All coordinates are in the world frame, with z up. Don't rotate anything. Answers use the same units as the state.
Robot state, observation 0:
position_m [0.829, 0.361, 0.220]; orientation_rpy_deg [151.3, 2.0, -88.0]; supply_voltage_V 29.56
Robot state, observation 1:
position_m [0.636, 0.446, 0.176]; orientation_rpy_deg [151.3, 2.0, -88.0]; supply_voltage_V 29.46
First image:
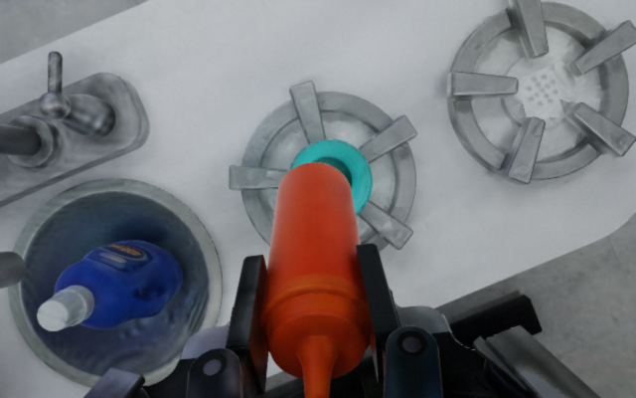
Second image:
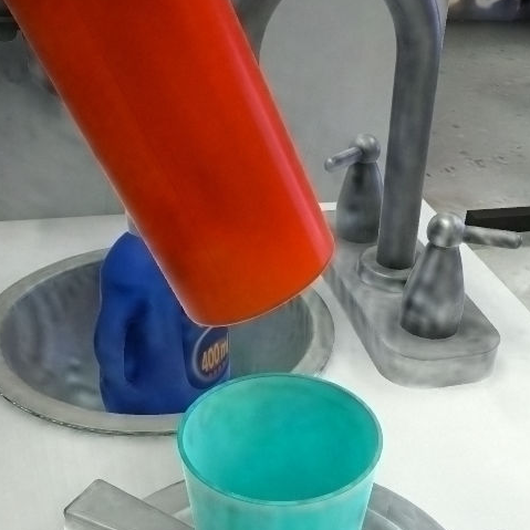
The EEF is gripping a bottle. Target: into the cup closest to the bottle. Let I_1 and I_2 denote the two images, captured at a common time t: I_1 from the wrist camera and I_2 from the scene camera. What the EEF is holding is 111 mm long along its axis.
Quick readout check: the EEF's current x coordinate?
0.636
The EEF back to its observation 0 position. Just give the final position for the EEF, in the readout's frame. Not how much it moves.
[0.829, 0.361, 0.220]
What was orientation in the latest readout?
[151.3, 2.0, -88.0]
